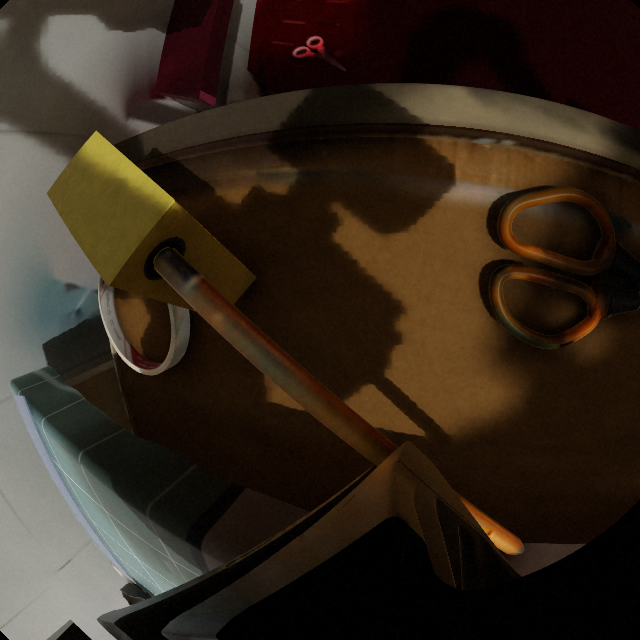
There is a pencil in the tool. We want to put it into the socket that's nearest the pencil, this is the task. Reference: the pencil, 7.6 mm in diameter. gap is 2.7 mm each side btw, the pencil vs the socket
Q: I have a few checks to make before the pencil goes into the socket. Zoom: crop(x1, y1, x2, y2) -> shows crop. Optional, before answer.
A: crop(80, 220, 240, 380)
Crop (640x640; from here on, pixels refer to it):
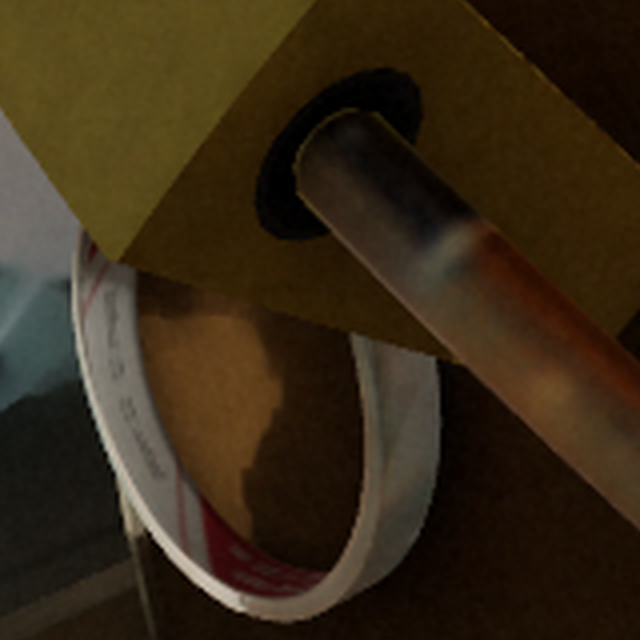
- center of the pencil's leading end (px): (325, 141)
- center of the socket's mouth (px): (340, 156)
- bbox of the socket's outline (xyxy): [266, 80, 411, 230]
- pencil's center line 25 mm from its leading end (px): (584, 394)
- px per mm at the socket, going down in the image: 14.3
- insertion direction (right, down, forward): [-0.75, -0.65, 0.10]
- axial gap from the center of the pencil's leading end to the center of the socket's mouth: 0.001 m
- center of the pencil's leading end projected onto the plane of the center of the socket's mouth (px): (313, 129)
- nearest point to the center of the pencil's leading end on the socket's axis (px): (352, 169)
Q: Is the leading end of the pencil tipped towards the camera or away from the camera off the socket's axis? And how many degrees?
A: towards, 8°
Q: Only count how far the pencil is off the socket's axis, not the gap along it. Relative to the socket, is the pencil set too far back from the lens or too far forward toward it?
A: Too far forward toward the lens, 5 mm.
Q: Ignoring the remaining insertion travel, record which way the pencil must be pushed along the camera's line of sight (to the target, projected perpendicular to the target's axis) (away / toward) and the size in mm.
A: Away, 5 mm
